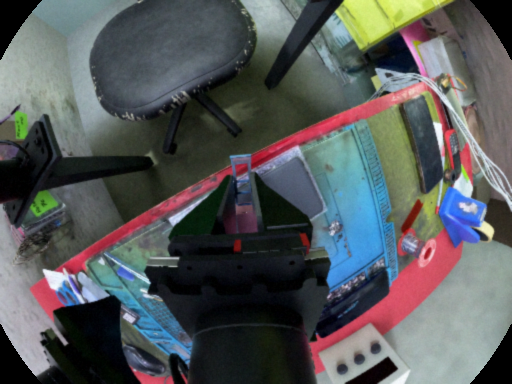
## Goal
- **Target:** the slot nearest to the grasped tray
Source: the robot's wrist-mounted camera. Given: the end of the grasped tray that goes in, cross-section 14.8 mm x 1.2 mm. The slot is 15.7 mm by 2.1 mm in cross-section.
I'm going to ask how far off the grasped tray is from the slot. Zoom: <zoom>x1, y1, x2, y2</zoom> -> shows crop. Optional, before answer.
<zoom>190, 140, 290, 240</zoom>
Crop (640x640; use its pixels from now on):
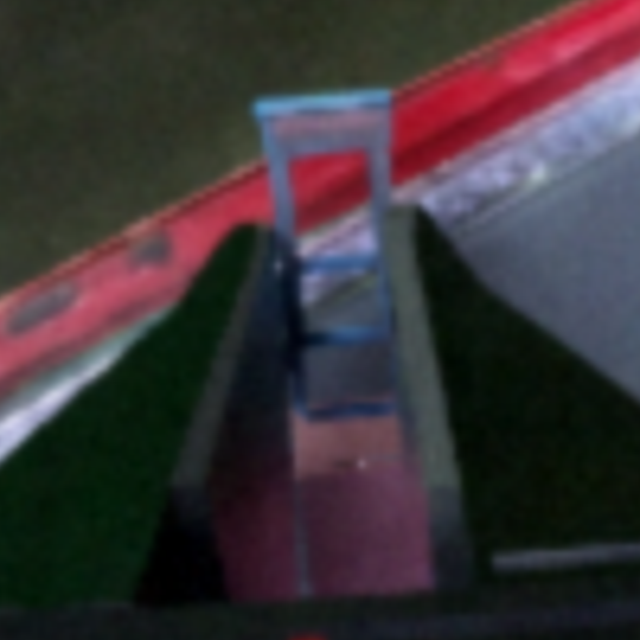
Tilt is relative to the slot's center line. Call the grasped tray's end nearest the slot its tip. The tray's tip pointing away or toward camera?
away
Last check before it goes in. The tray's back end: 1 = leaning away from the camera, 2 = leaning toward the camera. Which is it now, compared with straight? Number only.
2
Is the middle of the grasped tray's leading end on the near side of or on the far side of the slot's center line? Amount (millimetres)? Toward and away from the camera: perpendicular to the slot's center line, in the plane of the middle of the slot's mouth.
Can't tell exactly from this view: somewhere between 9 mm to the near side and 5 mm to the far side. I'd look again from closer, or from another side.
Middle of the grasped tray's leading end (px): (352, 417)
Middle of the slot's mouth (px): (400, 456)
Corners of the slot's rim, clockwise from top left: (342, 460), (457, 448), (459, 452), (343, 465)
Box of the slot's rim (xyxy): [342, 448, 459, 465]
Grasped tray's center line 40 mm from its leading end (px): (324, 113)
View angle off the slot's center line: 74°
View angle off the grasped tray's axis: 67°
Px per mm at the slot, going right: 7.4
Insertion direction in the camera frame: [0.08, 0.98, 0.18]
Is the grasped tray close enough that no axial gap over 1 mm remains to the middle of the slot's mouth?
No
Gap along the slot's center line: 7 mm
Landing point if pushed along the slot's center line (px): (356, 467)
